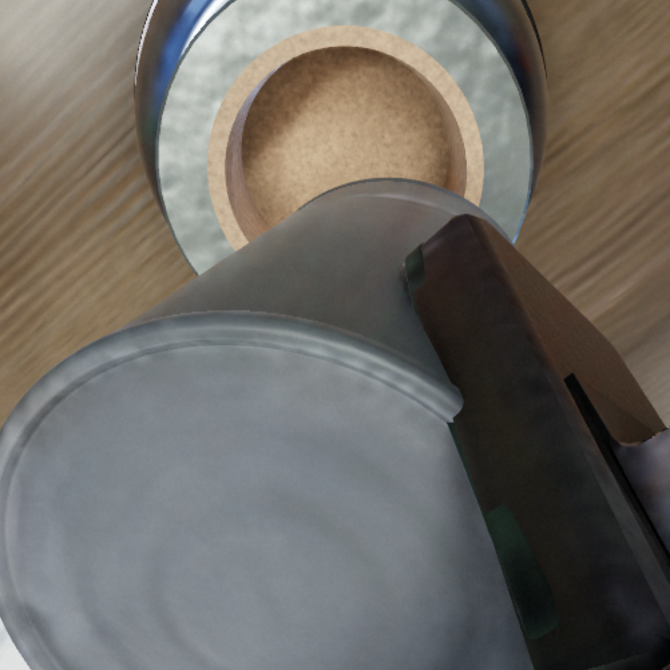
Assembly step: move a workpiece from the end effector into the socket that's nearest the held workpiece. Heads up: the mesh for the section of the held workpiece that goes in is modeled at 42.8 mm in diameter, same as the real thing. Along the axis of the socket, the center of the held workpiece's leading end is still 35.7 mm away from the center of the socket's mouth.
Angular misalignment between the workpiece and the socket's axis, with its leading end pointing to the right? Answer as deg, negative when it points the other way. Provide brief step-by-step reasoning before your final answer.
Leading end at [391, 324]
50 mm back along its center line: [308, 505]
If it were straight, that would be at [428, 529]
The difference has a component of 120.0 px to the left
At about 11.49 px/mm, that's 120.0 / 11.49 = 10.4 mm
Its tail end leans asin(10.4 / 50) = 12° that way, so its leading end points to the right
Final answer: 12

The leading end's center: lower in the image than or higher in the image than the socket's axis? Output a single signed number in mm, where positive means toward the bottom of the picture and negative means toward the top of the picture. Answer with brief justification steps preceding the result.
Leading end at [391, 324], socket at [347, 178]
Gap along the axis ≈ 35.7 mm
Pushed straight in, it lands at [378, 258]
Its miss has a component of 79.8 px toward the bottom of the picture
Scale that way ≈ 5.3 px/mm
Offset = 79.8 / 5.3 = 15.1 mm
Final answer: 15.1

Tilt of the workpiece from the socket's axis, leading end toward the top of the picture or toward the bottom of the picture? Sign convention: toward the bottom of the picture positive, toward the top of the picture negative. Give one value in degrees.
2

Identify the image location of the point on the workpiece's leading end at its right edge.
[537, 331]

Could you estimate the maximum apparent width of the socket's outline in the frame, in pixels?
248 px

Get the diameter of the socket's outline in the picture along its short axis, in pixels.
241 px

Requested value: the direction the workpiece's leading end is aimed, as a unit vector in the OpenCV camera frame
[0.16, -0.39, 0.91]

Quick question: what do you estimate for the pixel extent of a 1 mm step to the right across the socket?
5.4
